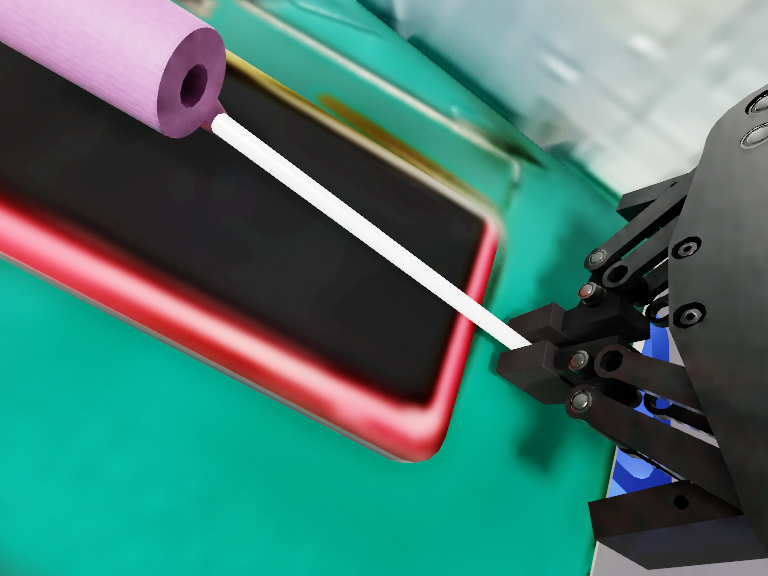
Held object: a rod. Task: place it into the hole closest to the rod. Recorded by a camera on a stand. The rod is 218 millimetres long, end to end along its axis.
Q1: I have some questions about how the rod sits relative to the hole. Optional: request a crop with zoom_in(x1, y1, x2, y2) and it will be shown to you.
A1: zoom_in(140, 20, 340, 220)
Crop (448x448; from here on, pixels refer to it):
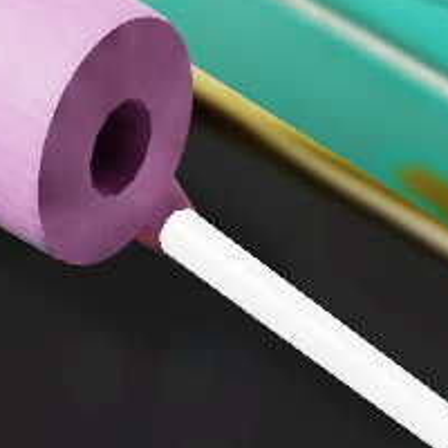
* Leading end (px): (170,225)
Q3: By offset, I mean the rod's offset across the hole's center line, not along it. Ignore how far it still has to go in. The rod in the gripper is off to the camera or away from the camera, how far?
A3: Away from the camera, 7.3 mm.
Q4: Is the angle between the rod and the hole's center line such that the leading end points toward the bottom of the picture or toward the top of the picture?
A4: Up
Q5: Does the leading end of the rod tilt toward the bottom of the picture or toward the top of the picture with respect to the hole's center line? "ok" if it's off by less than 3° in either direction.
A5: Up
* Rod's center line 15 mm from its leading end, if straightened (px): (311,308)
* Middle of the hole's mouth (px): (122,149)
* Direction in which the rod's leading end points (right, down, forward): [-0.79, -0.56, -0.26]
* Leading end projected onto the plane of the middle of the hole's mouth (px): (140,207)
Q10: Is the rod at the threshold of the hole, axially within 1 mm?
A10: No
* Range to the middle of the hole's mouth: 9.2 cm
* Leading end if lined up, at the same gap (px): (155,169)
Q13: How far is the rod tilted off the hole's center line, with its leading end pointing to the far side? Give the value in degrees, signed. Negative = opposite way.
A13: -6
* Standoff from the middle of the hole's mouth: 3.2 mm
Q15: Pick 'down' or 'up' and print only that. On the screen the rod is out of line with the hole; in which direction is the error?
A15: down
